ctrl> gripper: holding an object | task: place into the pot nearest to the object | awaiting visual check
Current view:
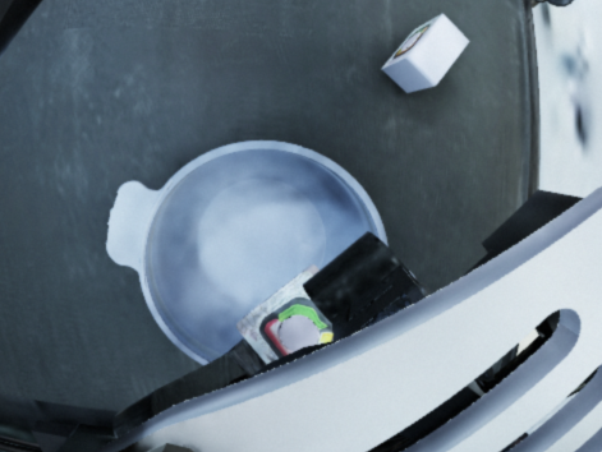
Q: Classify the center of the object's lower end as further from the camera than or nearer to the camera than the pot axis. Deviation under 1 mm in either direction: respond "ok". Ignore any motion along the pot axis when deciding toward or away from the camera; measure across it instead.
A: Further
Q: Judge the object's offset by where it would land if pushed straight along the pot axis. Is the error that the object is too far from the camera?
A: Yes
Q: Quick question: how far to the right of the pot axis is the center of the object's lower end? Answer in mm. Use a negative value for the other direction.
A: 13.1
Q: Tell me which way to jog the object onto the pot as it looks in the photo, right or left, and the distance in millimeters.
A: Left, 13.1 millimeters
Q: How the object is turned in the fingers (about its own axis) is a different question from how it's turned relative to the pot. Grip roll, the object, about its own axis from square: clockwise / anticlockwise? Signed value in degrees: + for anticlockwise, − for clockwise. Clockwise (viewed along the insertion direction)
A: 1
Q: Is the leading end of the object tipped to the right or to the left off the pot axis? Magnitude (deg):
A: 13° right
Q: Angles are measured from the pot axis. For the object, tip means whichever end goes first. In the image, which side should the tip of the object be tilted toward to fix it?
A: Left
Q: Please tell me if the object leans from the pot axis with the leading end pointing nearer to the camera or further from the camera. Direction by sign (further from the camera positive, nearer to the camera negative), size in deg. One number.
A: 16
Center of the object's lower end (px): (306,319)
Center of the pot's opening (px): (265,273)
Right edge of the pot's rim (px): (382,245)
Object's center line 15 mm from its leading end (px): (301,328)
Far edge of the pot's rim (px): (291,371)
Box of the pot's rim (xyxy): [145, 148, 380, 374]
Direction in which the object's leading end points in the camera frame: [0.07, 0.08, 0.99]
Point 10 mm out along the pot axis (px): (266,281)
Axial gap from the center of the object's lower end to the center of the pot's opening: 11.1 mm
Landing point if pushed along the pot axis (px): (302,309)
